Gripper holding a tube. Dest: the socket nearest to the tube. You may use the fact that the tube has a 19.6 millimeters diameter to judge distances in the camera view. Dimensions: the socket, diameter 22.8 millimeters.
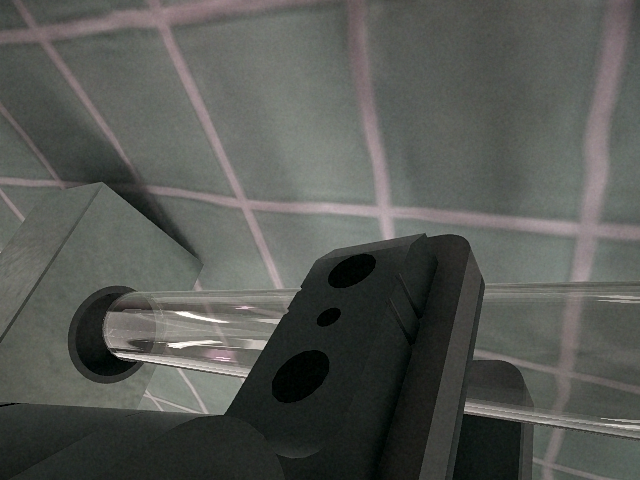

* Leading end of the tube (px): [135, 325]
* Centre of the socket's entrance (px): [115, 333]
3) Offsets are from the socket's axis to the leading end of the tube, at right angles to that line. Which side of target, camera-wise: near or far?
Far.
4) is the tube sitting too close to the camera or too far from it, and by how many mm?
too far from the camera, 4.0 mm
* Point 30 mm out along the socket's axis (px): [188, 341]
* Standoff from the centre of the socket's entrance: 2.7 mm
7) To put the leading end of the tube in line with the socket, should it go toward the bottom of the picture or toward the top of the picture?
Down
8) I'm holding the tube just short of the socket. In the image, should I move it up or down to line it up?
down
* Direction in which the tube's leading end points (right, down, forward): [-0.76, 0.08, 0.64]
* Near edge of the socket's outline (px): [76, 330]
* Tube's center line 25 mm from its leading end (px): [186, 329]
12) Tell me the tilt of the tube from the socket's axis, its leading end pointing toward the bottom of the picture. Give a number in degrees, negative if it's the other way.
0
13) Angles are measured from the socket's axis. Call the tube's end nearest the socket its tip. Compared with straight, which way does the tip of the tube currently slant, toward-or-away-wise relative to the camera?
Away from the camera
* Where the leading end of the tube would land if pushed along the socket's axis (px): [129, 325]
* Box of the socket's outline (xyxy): [75, 292, 150, 376]
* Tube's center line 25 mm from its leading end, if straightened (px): [195, 330]
